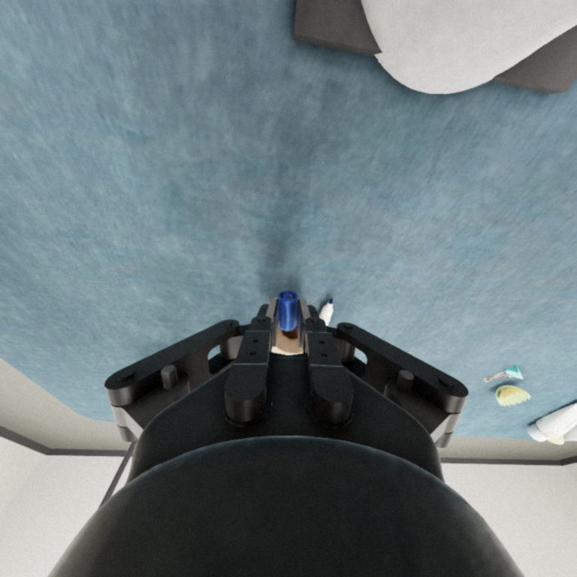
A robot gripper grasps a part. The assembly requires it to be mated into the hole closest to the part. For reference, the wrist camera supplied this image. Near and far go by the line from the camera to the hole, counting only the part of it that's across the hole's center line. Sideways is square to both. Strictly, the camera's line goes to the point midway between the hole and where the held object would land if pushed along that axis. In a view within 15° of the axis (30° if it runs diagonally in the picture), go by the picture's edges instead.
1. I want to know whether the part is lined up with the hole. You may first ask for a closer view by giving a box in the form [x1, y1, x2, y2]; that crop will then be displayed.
[240, 270, 340, 370]
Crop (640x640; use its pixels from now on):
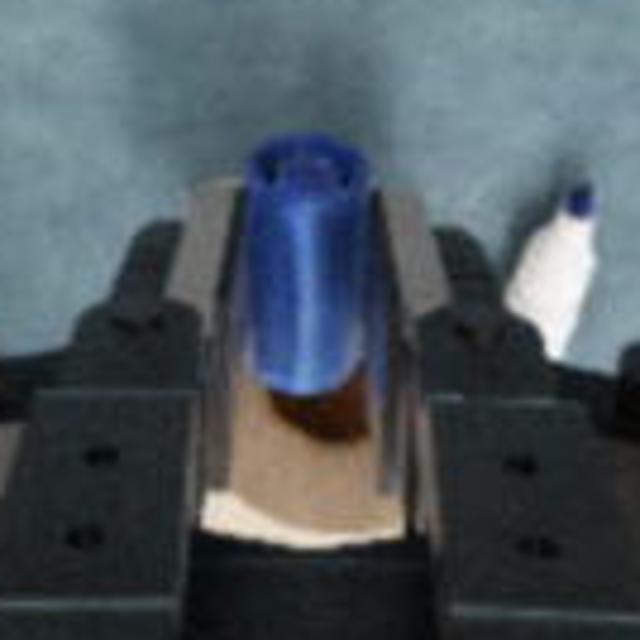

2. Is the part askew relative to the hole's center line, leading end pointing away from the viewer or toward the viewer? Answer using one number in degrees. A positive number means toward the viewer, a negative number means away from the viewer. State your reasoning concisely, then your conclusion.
Leading end at (302, 357)
30 mm back along its center line: (307, 171)
If it were straight, that would be at (339, 253)
The difference has a component of 77.2 px away from the viewer
At about 7.07 px/mm, that's 77.2 / 7.07 = 10.9 mm
Its rear end leans asin(10.9 / 30) = 21° that way, so its leading end points toward the viewer
Answer: 21

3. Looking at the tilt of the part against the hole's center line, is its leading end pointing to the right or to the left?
right

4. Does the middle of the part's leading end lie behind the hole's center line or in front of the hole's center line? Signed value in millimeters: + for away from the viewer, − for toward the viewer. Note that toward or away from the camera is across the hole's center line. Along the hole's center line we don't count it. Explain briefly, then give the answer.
Leading end at (302, 357), hole at (334, 372)
Gap along the axis ≈ 4.7 mm
Pushed straight in, it lands at (297, 370)
Its miss has a component of 12.6 px toward the viewer
Scale that way ≈ 6.59 px/mm
Offset = 12.6 / 6.59 = 1.9 mm
Answer: -1.9

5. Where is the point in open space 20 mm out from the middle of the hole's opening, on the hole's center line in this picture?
(361, 311)

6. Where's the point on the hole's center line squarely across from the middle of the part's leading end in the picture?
(340, 359)
